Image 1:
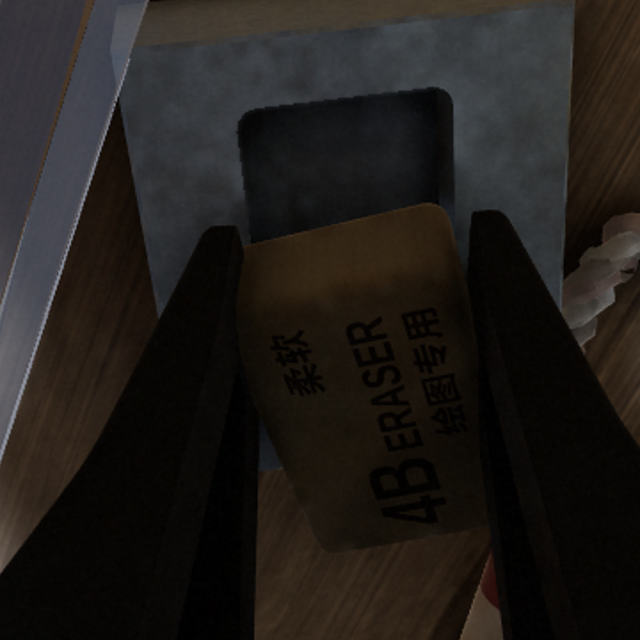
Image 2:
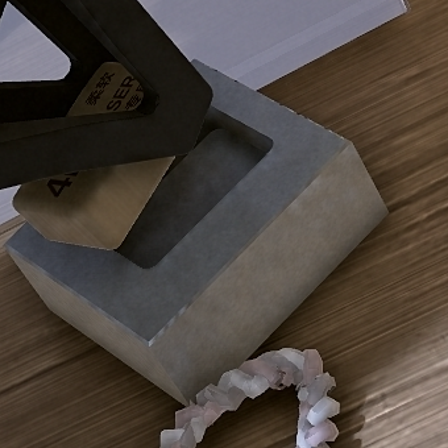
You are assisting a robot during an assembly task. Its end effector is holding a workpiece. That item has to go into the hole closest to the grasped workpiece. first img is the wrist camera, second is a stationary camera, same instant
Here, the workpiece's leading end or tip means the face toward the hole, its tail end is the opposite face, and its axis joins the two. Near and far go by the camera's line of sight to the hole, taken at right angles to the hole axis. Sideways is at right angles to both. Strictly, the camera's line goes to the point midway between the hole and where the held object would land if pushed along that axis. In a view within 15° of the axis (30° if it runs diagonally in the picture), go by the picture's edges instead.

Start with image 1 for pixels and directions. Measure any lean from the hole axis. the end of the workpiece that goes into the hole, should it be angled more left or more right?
left

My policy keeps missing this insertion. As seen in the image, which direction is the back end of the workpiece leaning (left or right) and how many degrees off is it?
Left, 12 degrees

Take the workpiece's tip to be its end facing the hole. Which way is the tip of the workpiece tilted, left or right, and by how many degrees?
Right, 12 degrees

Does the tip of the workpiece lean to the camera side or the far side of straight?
It leans to the camera side, by 5°.

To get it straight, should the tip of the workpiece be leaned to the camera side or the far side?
Lean it 5° to the far side.

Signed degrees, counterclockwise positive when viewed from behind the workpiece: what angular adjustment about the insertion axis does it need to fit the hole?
-13

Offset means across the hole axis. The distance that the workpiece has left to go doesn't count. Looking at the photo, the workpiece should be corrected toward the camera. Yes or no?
Yes

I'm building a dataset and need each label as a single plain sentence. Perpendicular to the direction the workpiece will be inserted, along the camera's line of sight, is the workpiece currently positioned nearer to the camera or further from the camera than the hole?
It is positioned further from the camera.
